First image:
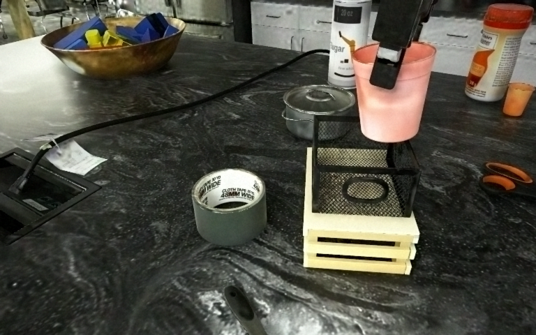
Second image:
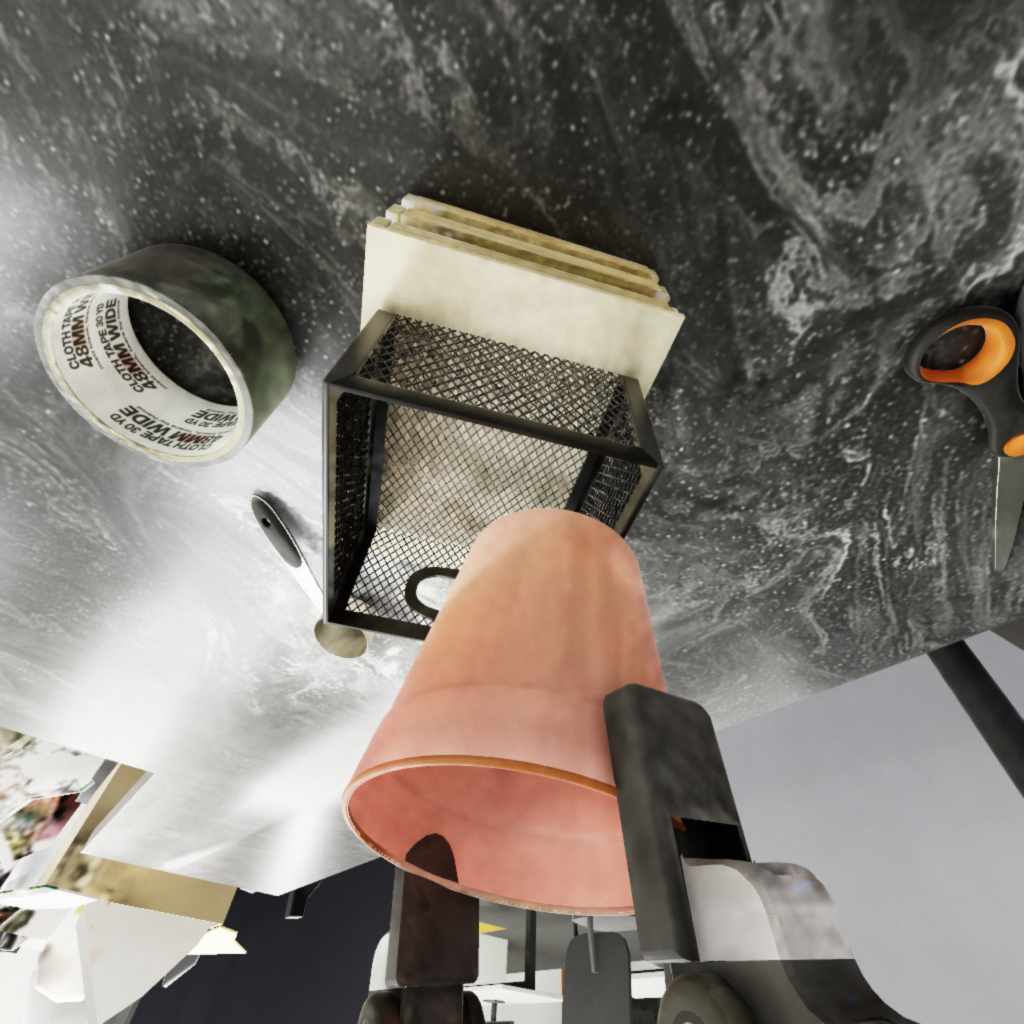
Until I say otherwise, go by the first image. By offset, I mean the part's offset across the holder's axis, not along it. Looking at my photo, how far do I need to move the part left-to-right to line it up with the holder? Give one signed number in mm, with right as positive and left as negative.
-27.0 mm

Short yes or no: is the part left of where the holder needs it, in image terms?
No

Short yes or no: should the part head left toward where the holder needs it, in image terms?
Yes

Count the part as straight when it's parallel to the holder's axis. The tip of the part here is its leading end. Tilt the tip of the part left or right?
Left

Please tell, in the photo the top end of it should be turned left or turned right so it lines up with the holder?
right

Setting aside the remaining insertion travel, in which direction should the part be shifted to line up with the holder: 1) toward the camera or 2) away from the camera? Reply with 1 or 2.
1

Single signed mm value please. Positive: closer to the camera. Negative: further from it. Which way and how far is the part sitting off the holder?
-14.3
